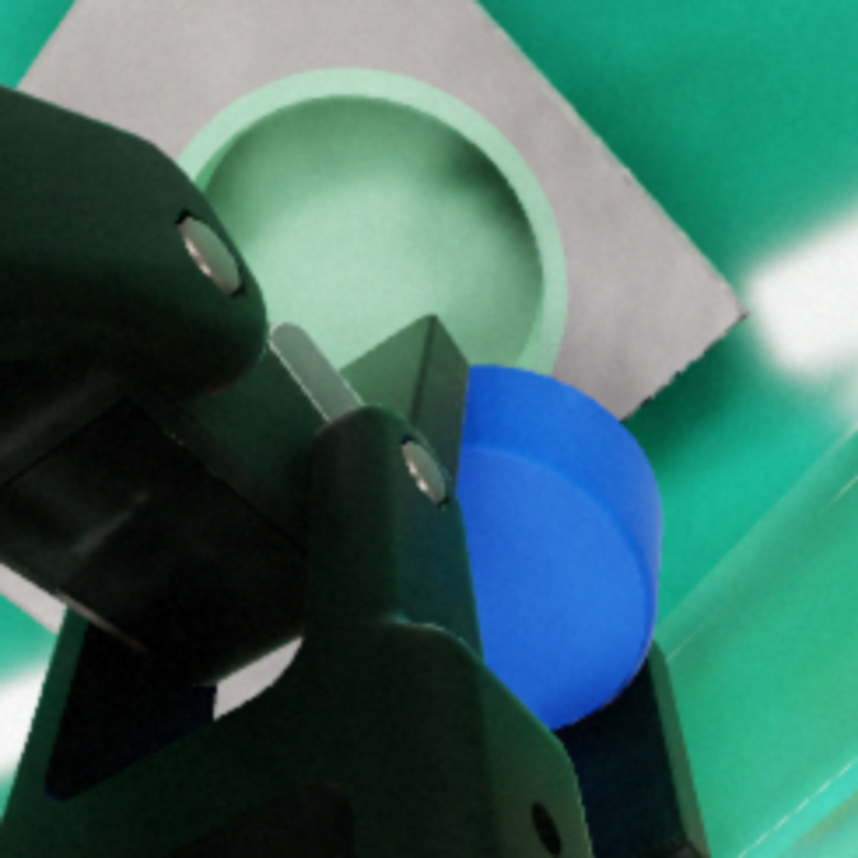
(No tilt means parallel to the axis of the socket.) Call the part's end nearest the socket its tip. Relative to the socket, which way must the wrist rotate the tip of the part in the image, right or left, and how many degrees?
Left, 7.3 degrees
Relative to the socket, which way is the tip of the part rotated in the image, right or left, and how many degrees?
Right, 7.3 degrees
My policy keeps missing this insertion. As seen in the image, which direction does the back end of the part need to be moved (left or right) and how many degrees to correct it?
Right, 7.3 degrees
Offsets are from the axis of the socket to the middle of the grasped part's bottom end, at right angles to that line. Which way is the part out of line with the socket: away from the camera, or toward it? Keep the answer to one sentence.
It is out of line away from the camera.
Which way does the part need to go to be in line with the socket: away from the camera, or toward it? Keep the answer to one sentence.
It needs to go toward the camera.
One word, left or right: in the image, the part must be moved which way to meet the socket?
left
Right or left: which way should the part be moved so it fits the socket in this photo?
left
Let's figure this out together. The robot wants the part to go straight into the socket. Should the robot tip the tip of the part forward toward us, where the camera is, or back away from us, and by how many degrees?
Back away from us, 7.3 degrees.
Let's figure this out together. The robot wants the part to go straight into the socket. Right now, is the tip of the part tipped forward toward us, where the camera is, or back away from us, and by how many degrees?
Forward toward us, 7.3 degrees.
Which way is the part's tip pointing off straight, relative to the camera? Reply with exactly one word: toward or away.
toward
